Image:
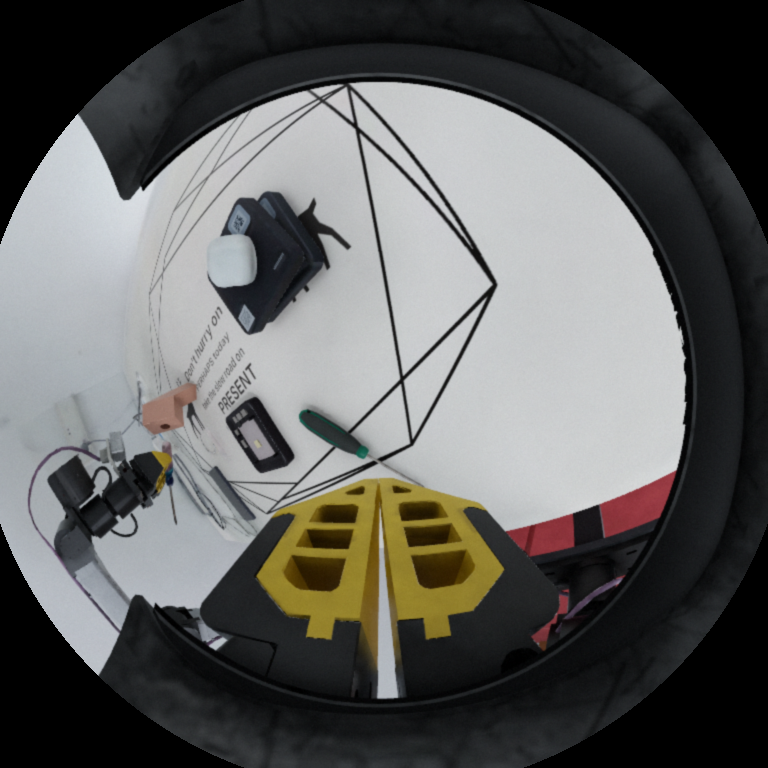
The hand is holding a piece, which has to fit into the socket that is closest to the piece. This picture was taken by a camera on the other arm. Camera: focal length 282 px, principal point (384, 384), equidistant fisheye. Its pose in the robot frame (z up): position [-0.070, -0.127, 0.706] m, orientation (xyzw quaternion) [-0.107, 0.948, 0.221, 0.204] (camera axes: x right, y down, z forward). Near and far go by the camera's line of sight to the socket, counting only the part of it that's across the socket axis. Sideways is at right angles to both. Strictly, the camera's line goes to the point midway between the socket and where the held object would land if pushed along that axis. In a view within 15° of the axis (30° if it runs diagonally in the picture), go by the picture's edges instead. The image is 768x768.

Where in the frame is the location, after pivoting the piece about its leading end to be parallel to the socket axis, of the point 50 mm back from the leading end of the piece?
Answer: (169, 468)
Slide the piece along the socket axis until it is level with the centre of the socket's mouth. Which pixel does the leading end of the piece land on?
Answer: (165, 427)
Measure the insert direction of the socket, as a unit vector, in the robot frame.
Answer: [0.74, -0.48, -0.47]
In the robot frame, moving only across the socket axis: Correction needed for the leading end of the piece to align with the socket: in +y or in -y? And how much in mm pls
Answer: Hard to tell from this view: probably between 16 mm -y and 2 mm +y. A closer look or another angle would help.
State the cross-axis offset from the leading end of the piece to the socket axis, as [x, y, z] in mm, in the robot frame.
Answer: [-2.7, -3.9, -0.3]
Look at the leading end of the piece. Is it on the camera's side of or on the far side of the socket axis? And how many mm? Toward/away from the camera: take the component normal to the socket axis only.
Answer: Unclear from this view: somewhere between 1 mm to the far side and 18 mm to the far side. I'd look again from closer, or from another side.
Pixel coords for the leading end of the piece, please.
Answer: (166, 442)
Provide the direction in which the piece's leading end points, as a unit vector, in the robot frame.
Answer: [0.74, -0.45, -0.51]
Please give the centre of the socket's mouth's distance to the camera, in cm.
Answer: 58.2 cm
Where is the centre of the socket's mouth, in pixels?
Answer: (165, 426)
